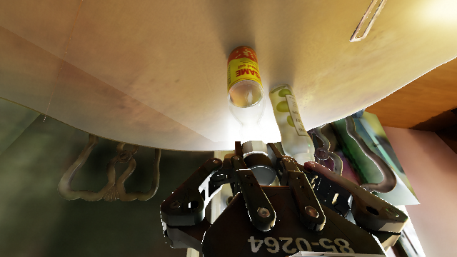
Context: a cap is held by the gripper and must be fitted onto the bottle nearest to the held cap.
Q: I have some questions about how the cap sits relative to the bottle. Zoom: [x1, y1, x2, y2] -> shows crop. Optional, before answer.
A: [210, 110, 310, 210]
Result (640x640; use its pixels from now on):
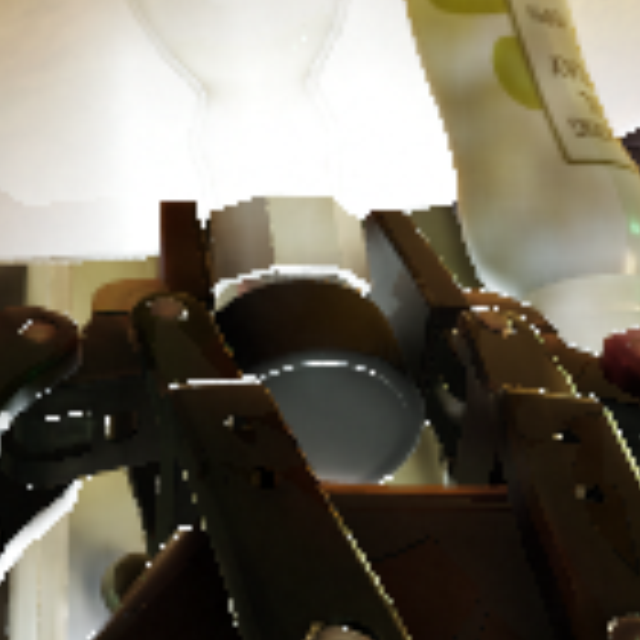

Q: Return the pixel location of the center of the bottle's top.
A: (286, 299)

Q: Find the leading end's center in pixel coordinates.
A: (291, 355)

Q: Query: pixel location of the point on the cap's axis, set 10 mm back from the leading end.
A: (302, 400)

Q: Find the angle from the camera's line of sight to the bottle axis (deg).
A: 69

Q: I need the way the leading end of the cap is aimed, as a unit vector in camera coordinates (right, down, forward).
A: [-0.01, -0.49, 0.87]

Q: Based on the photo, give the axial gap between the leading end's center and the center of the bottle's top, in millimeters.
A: 10.1

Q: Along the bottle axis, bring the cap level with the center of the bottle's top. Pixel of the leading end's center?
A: (284, 299)

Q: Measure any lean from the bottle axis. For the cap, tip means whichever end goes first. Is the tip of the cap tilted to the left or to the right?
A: The tip is tilted to the left.

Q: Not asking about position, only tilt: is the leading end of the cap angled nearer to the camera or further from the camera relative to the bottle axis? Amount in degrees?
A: 27° further

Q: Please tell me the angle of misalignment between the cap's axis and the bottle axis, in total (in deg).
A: 27
